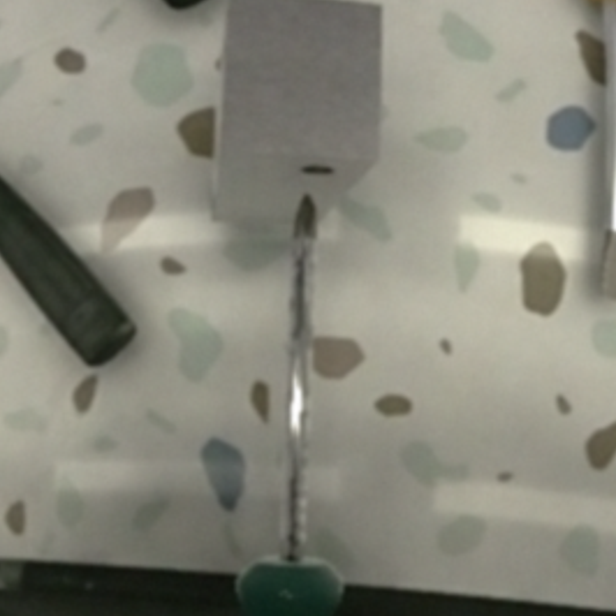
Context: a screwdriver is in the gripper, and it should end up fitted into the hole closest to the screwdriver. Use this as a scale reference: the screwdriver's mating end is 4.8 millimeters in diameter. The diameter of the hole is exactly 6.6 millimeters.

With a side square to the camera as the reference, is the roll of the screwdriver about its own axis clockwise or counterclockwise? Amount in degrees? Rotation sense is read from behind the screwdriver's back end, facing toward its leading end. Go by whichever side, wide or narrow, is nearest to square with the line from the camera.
Unclear from this view: somewhere between 20 degrees clockwise and 24 degrees counterclockwise. I'd look again from closer, or from another side.

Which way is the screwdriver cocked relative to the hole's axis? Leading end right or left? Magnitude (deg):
0 degrees

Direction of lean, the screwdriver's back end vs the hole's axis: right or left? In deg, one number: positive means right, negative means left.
0

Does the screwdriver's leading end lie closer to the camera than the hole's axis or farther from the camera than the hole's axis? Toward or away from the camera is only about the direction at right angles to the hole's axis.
Farther

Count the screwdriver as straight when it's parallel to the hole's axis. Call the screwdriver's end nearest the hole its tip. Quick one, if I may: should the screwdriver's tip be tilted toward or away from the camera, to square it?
Toward

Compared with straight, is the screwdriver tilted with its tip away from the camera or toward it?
It's tilted with its tip away from the camera.

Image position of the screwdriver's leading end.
(306, 194)

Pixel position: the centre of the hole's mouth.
(317, 170)

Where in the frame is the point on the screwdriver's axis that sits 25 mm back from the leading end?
(301, 311)

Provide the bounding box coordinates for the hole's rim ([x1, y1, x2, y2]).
[299, 165, 335, 174]

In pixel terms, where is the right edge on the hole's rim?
(335, 170)

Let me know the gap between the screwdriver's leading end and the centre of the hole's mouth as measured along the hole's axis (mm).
3.3

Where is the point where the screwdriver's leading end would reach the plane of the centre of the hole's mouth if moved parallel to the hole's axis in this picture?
(307, 179)
